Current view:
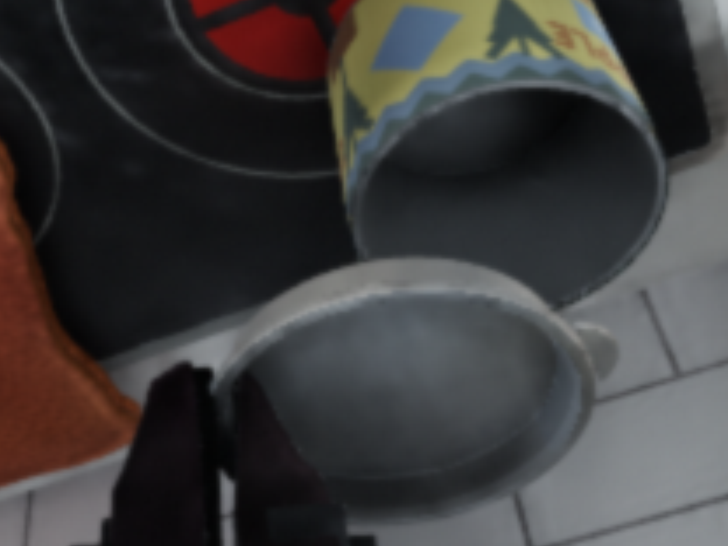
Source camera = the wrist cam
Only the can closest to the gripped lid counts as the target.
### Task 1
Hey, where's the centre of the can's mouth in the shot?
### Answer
(508, 211)

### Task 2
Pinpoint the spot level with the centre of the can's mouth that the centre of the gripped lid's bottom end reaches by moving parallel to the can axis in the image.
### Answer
(368, 222)

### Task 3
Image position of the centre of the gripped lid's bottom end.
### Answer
(393, 374)

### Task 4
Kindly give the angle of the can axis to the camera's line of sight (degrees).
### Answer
43

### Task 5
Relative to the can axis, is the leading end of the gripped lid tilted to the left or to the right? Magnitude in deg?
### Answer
1° right

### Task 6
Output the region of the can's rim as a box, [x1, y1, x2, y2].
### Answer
[360, 88, 657, 316]

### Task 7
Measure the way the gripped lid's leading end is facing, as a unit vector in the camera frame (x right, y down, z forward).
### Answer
[-0.07, -0.69, 0.72]

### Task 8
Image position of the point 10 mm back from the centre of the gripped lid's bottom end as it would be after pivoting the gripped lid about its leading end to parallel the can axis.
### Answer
(400, 420)
